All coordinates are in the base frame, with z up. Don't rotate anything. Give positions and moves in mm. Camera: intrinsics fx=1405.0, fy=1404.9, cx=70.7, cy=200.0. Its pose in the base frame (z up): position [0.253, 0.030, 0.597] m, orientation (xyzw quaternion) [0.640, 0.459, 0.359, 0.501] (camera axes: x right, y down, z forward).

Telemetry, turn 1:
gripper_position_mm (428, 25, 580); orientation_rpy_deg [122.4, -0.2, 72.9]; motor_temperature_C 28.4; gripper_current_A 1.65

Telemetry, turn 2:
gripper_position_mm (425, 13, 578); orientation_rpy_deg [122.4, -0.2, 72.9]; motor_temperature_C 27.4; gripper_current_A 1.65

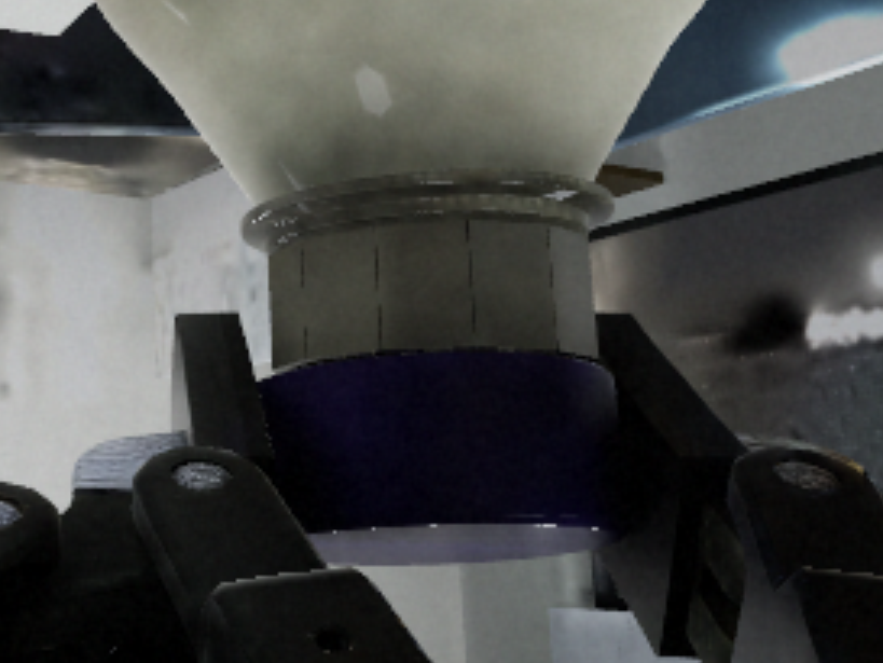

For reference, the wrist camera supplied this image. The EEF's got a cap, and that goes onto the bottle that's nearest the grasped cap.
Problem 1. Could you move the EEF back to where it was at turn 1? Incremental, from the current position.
(3, 12, 2)

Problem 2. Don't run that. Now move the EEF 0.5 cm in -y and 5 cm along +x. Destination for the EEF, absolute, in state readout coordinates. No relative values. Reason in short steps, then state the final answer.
Now at (425, 13, 578)
Move by (50, -5, 0)
x: 425 + 50 = 475
y: 13 - 5 = 8
z: 578 + 0 = 578
So: (475, 8, 578)
